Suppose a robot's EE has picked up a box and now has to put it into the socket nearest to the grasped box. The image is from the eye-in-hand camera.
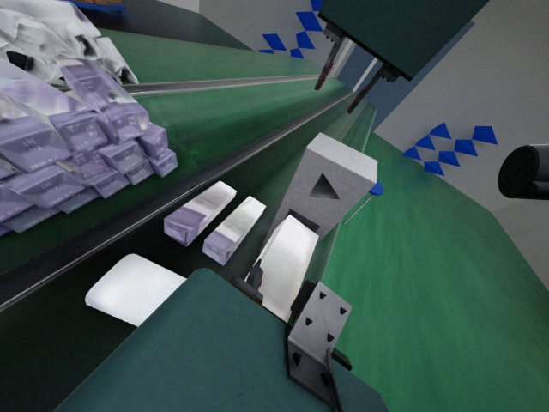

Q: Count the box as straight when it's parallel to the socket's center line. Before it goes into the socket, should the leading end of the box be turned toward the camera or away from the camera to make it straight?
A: away
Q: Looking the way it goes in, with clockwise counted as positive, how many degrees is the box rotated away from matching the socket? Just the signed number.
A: +10.8
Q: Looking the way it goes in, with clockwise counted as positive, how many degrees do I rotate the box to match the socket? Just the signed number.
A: -10.8
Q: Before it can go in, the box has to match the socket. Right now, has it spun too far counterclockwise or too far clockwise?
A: clockwise
